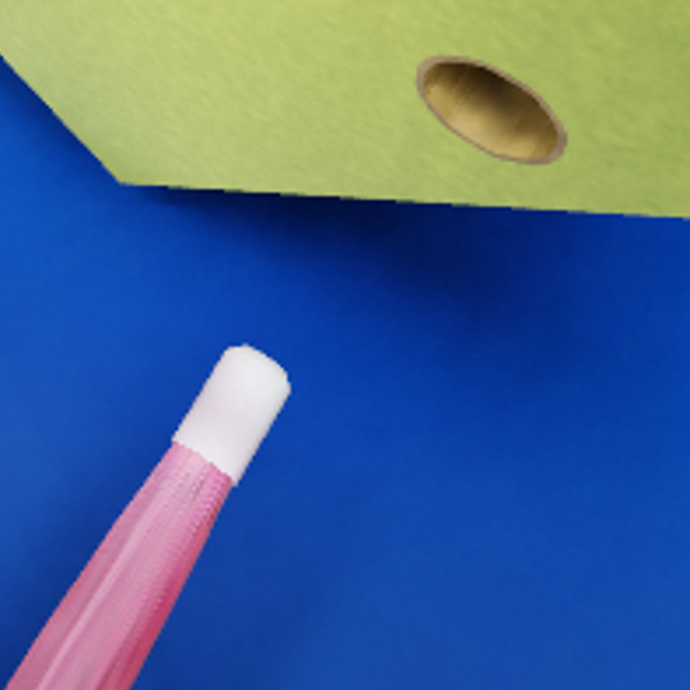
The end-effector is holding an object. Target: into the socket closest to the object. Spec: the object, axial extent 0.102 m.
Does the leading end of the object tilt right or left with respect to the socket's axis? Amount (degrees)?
Left, 2.5°

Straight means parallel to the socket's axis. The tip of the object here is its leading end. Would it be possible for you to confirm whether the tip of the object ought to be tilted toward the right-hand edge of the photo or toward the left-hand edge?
It ought to be tilted toward the right-hand edge.

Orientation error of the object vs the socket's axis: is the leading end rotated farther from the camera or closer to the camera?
Closer

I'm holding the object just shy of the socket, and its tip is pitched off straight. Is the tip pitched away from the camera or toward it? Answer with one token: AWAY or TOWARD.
TOWARD

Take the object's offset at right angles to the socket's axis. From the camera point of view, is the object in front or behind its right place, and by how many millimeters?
Behind, 3.9 mm

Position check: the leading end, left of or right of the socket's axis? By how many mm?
Left, 3.6 mm
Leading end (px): (265, 357)
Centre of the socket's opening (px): (488, 110)
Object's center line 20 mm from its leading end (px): (109, 621)
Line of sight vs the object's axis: 78.9°
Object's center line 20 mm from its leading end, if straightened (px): (98, 611)
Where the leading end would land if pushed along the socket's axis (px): (432, 106)
